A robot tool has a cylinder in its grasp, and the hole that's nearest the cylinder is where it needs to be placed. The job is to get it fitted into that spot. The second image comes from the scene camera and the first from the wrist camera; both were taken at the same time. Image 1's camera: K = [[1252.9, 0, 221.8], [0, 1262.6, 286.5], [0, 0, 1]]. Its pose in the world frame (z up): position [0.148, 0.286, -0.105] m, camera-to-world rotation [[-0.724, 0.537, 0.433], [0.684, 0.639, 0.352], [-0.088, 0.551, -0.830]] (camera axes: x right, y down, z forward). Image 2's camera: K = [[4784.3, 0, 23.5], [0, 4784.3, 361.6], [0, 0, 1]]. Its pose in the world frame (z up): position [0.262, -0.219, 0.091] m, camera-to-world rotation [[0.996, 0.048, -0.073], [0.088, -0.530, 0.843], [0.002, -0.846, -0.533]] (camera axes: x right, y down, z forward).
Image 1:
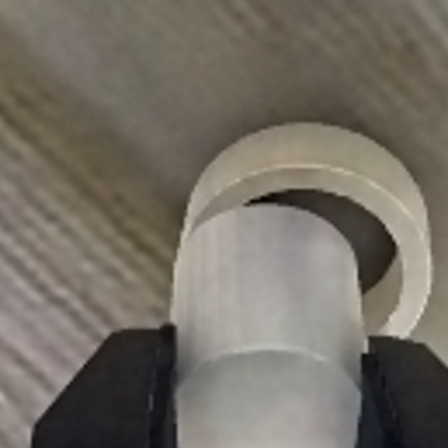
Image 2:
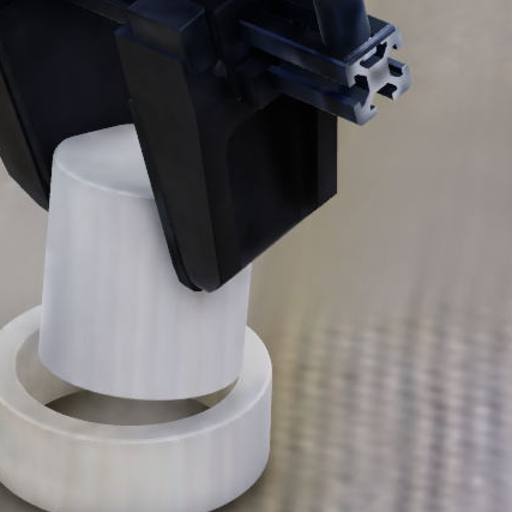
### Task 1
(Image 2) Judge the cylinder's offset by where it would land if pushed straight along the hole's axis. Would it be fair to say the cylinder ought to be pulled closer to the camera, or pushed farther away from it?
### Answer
pushed

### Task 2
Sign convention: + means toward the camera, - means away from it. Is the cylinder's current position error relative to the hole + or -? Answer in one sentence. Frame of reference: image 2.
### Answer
The error is +.

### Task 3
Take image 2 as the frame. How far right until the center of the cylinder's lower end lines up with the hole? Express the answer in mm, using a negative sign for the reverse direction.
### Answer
-2

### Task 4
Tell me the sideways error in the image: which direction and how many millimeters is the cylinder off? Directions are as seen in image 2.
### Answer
Right, 2 mm

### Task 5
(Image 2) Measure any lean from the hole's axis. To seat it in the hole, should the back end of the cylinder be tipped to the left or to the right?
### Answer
left

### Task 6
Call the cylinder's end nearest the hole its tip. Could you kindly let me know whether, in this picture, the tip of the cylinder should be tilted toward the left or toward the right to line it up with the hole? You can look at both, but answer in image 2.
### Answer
The tip should be tilted toward the right.

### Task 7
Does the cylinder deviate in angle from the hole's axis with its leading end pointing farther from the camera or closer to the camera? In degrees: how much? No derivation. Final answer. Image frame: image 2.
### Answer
Closer, 9°

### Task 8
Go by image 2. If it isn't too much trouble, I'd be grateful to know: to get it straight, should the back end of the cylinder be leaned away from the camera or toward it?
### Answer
Toward
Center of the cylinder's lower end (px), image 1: (265,275)
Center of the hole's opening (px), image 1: (302,278)
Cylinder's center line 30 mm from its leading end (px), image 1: (267,417)
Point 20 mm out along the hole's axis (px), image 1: (298,351)
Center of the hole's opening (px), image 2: (127,362)
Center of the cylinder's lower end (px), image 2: (140,359)
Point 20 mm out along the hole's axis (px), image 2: (129,243)
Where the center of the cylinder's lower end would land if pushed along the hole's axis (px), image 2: (139,386)
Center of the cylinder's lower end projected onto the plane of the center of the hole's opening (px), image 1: (267,260)
